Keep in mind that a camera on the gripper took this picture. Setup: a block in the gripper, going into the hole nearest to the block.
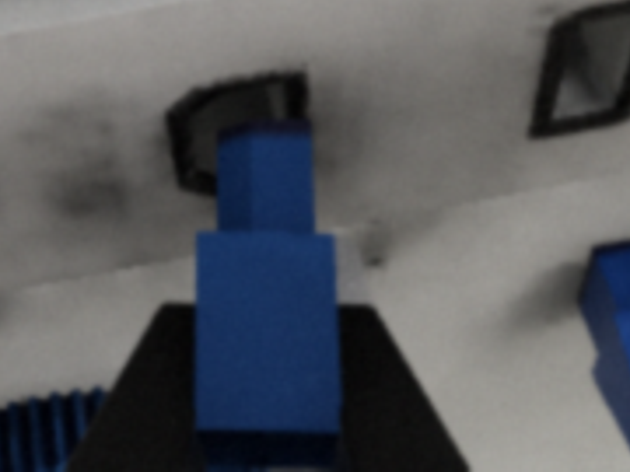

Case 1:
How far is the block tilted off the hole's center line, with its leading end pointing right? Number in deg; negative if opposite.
13
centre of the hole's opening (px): (242, 138)
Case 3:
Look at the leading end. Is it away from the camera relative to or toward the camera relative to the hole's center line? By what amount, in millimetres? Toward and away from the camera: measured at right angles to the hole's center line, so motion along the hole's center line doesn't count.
toward, 2.0 mm
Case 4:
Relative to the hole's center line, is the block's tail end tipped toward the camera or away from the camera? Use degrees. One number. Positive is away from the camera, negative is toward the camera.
9
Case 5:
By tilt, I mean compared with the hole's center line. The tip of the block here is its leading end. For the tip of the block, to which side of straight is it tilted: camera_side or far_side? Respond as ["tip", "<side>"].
["tip", "camera_side"]
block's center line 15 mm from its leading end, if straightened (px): (301, 300)
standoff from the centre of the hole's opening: 3.1 mm
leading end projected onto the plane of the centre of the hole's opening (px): (257, 124)
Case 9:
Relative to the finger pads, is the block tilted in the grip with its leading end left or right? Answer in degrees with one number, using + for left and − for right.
0
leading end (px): (264, 151)
